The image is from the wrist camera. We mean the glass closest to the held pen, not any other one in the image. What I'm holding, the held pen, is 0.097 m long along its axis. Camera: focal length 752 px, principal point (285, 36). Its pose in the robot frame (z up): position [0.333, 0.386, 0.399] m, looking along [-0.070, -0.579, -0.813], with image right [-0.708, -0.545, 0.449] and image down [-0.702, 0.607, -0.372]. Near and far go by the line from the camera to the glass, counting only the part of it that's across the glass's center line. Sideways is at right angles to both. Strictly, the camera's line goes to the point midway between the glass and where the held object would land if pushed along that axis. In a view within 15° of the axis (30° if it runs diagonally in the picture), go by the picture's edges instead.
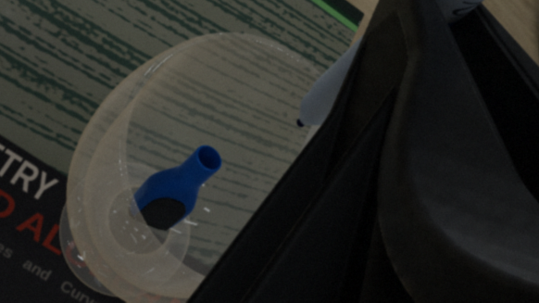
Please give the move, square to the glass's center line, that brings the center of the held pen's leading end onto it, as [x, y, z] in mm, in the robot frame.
[0.0, 1.5, 0.0]
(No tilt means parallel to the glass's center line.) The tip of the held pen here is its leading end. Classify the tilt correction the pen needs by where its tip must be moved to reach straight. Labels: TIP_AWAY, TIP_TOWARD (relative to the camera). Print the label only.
TIP_TOWARD
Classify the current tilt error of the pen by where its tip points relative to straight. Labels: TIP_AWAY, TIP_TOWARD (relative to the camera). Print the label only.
TIP_AWAY
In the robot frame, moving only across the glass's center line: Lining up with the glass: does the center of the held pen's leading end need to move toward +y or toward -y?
+y
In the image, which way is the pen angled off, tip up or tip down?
Tip down
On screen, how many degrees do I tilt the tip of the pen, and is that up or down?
5°, up
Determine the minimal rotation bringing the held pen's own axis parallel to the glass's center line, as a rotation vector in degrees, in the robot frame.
[5, -7, 0]
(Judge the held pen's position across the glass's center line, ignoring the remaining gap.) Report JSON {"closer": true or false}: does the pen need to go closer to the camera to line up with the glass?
{"closer": true}
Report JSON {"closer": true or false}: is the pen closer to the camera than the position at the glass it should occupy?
{"closer": false}
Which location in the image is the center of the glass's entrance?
(249, 155)
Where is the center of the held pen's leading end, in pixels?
(299, 123)
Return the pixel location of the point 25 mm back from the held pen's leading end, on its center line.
(334, 92)
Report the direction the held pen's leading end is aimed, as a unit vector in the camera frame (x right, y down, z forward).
[-0.31, 0.39, 0.86]
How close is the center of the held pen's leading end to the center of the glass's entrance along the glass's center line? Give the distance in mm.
30 mm
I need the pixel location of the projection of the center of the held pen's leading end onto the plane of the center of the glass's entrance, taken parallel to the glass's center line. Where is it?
(252, 151)
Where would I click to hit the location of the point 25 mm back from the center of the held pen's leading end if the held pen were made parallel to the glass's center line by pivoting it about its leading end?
(348, 94)
